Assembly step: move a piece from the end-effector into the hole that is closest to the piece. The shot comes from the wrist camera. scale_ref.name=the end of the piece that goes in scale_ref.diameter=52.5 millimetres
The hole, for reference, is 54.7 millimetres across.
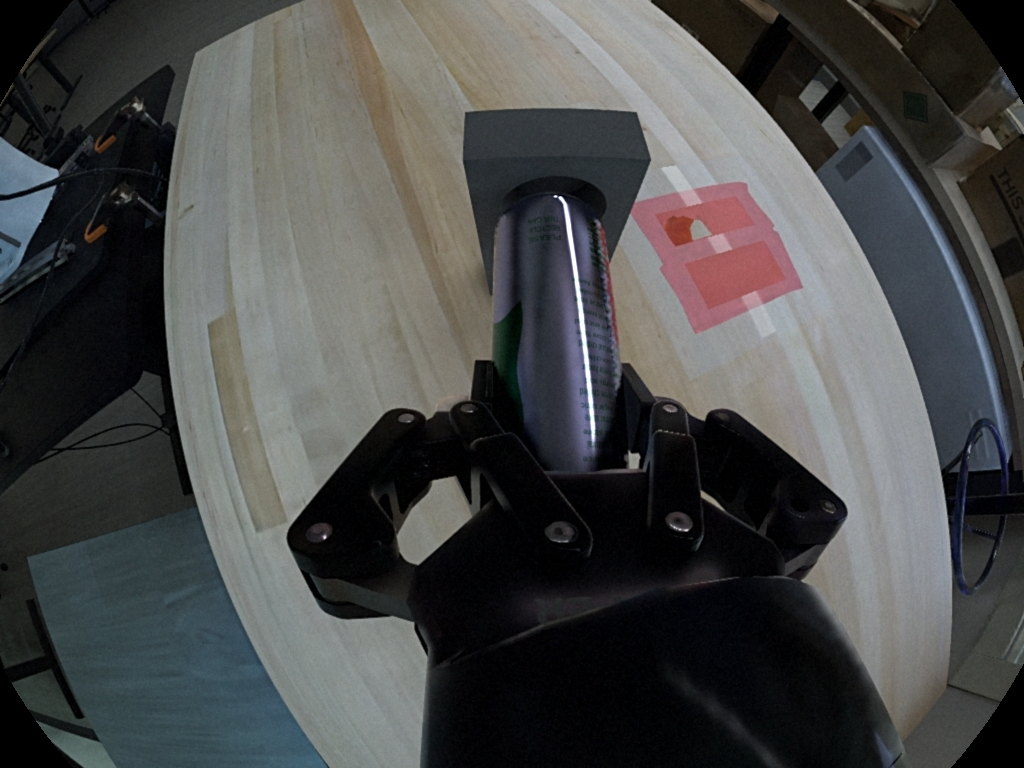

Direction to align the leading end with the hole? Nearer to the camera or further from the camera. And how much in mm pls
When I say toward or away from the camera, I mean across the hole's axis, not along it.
3.7 mm further
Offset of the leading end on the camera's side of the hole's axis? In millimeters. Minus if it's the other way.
3.7
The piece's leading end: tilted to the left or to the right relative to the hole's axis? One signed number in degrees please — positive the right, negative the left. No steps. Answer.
0.8
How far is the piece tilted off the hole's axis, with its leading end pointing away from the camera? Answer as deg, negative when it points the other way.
8.6
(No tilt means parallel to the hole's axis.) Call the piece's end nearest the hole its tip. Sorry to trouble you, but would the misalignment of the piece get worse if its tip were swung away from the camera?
Yes
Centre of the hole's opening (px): (553, 209)
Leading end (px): (548, 222)
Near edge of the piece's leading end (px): (545, 190)
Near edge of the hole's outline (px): (550, 176)
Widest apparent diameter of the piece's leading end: 92 px
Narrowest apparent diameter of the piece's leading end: 60 px
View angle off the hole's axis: 54.7°
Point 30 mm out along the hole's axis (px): (558, 259)
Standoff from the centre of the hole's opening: 10.5 mm
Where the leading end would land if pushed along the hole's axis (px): (547, 205)
